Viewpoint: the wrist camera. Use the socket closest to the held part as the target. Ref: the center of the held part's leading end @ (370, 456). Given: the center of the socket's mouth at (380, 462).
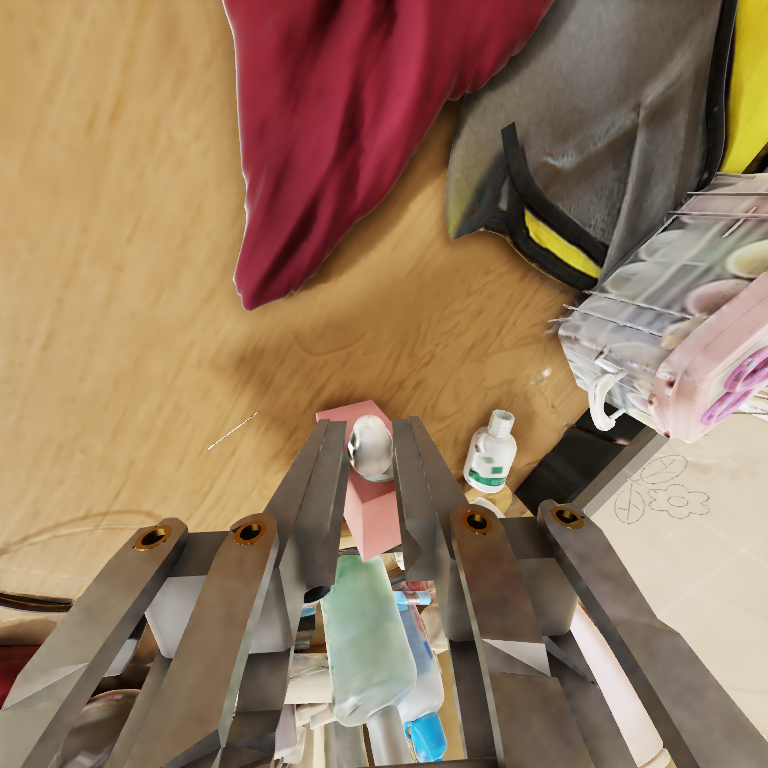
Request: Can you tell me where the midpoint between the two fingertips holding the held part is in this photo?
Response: (370, 443)
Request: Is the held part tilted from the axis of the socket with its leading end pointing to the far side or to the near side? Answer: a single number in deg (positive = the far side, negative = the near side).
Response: 27
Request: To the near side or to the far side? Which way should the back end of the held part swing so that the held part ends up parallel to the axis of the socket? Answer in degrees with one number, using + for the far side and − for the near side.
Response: 27
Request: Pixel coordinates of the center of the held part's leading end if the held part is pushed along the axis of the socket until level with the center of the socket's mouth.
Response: (370, 462)
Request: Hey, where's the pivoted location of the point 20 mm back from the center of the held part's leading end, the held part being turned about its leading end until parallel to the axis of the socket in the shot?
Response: (370, 420)
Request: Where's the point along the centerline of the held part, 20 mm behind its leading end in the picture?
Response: (370, 438)
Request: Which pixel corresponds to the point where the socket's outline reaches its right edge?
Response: (402, 462)
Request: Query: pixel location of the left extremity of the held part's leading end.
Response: (349, 456)
